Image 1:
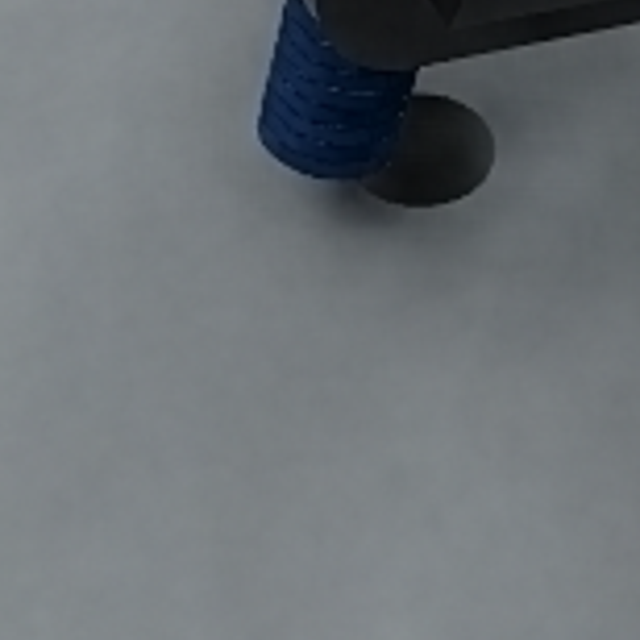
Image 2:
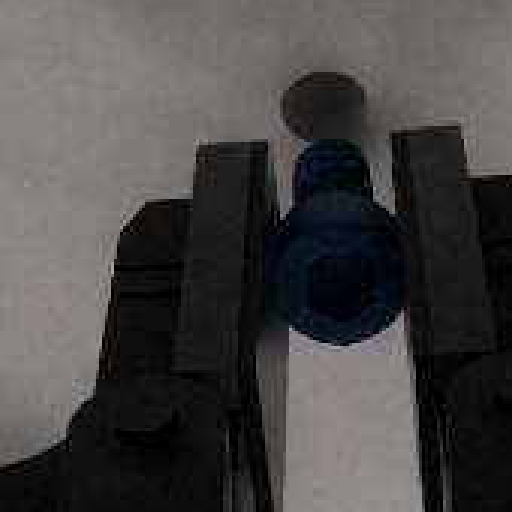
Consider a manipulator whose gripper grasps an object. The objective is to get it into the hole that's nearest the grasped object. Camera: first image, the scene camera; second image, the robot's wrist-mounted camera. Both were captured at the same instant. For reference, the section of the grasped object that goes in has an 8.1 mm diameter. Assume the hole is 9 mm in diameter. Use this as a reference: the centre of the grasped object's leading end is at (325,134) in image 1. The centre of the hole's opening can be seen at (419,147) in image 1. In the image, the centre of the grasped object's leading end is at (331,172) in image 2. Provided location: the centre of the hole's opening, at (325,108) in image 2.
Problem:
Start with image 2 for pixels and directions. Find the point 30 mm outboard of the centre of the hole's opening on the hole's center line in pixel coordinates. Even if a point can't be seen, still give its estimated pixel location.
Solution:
(341,300)

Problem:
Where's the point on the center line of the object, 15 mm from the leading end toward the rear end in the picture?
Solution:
(336,228)

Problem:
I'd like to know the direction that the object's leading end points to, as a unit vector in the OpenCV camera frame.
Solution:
[-0.05, -0.36, 0.93]

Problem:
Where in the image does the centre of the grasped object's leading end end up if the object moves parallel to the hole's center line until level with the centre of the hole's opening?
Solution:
(329,152)

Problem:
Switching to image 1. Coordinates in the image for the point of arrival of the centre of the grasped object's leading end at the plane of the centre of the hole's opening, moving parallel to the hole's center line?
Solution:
(329,174)

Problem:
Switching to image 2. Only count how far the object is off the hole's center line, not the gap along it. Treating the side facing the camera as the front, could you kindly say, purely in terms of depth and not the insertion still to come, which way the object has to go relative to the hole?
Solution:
Toward the front

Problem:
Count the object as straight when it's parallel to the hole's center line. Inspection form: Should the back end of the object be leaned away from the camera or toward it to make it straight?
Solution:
The back end should be leaned 17° away from the camera.

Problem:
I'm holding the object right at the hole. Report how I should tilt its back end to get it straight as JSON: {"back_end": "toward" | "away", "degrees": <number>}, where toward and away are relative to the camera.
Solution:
{"back_end": "away", "degrees": 17}

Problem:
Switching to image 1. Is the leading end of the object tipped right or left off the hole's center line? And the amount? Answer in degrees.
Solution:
16° left
